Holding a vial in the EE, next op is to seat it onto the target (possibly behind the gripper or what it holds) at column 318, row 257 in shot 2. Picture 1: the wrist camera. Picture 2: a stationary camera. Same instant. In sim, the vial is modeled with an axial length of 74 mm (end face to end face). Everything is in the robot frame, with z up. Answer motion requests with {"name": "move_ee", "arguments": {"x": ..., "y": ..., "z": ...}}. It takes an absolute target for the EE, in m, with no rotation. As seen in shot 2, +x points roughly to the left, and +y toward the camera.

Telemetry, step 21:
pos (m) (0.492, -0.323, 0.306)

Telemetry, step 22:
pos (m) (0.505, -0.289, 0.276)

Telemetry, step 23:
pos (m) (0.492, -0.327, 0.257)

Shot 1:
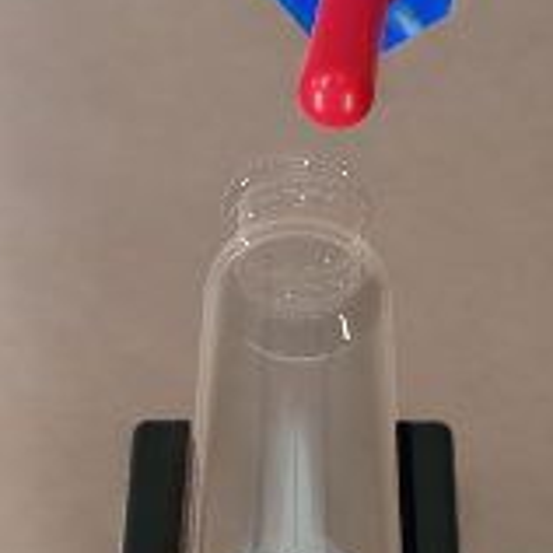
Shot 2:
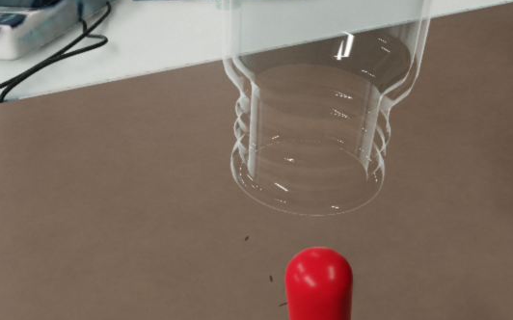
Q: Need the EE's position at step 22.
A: (0.505, -0.289, 0.276)

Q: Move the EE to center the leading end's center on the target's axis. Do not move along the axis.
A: {"name": "move_ee", "arguments": {"x": 0.491, "y": -0.331, "z": 0.257}}
